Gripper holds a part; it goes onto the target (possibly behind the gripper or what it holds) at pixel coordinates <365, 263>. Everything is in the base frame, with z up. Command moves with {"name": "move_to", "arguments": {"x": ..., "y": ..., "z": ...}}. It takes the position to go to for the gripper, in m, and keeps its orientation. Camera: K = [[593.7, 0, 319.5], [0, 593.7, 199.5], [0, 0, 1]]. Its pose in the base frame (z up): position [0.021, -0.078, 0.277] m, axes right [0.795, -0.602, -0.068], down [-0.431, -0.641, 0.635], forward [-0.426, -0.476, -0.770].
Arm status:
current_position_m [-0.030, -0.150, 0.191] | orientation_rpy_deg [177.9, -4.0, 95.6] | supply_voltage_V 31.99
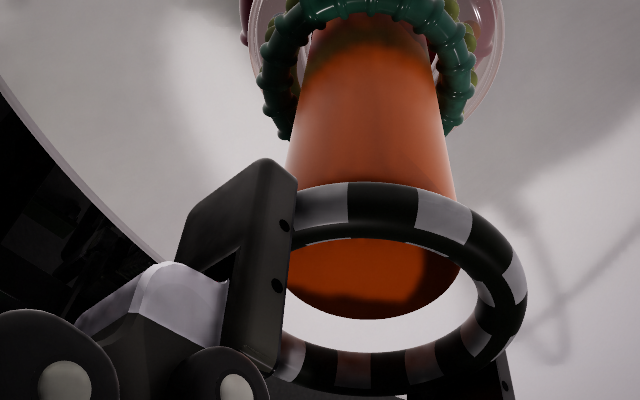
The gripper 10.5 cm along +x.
{"name": "move_to", "arguments": {"x": 0.075, "y": -0.150, "z": 0.191}}
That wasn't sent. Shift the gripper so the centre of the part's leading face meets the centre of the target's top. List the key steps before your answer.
Now at [-0.030, -0.150, 0.191]
Move by [0.001, 0.000, -0.005]
x: -0.030 + 0.001 = -0.029
y: -0.150 + 0.000 = -0.150
z: 0.191 - 0.005 = 0.186
Answer: {"name": "move_to", "arguments": {"x": -0.029, "y": -0.150, "z": 0.186}}
